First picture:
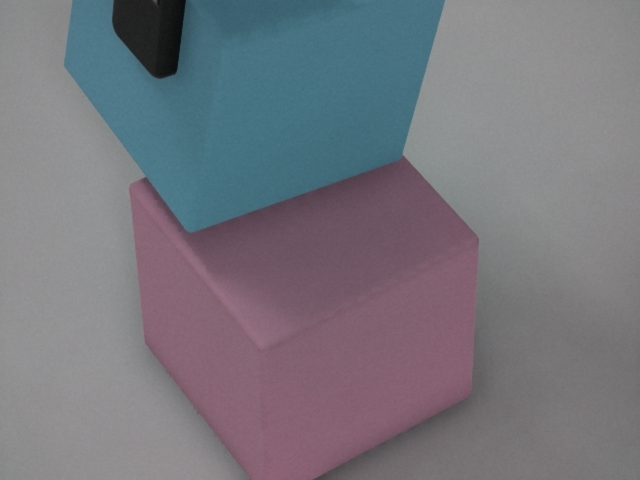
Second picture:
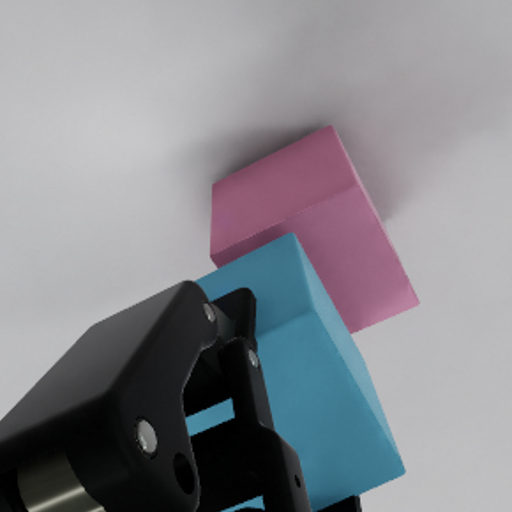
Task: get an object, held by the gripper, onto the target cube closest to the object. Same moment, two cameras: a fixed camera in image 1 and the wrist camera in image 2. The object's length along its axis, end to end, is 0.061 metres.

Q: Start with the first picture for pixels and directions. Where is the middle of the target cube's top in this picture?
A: (302, 209)
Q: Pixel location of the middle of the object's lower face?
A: (231, 113)
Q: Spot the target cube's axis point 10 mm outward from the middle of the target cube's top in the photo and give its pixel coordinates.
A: (301, 181)
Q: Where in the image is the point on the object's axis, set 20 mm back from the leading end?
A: (244, 53)
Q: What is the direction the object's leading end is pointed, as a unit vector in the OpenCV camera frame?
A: [-0.17, 0.67, 0.72]
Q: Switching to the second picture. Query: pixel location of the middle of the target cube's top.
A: (317, 282)
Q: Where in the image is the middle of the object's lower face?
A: (257, 332)
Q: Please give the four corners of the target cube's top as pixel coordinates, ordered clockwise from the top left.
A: (207, 256), (359, 183), (422, 306), (282, 366)
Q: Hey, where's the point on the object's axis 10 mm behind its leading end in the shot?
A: (259, 346)
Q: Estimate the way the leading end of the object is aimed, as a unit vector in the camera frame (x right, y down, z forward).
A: [-0.01, -0.28, 0.96]
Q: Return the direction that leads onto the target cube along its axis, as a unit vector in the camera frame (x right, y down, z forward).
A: [-0.02, -0.45, 0.89]
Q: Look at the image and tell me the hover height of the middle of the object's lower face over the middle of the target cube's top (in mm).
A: 10.3
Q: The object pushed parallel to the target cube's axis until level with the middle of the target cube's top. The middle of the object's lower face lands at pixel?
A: (256, 314)
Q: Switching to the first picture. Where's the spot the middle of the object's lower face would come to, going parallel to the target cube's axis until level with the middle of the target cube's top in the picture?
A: (233, 143)
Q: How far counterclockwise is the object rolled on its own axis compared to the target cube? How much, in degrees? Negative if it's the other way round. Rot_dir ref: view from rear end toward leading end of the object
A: -0.4
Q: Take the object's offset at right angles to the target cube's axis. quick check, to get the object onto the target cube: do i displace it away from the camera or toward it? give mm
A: toward the camera, 22.5 mm
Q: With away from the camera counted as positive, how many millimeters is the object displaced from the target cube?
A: 22.5 mm
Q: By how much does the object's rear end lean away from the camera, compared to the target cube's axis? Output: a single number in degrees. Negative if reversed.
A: 1.0
